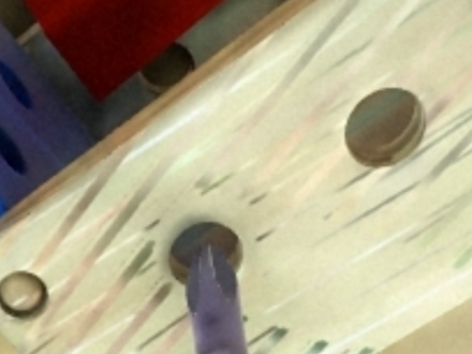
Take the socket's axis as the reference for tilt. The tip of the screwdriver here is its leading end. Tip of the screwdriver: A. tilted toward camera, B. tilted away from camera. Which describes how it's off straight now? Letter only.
A

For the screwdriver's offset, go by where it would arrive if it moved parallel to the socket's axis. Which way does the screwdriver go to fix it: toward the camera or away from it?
Away from the camera, 3 mm.

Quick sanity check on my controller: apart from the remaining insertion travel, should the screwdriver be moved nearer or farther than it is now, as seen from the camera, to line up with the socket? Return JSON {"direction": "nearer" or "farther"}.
{"direction": "farther"}
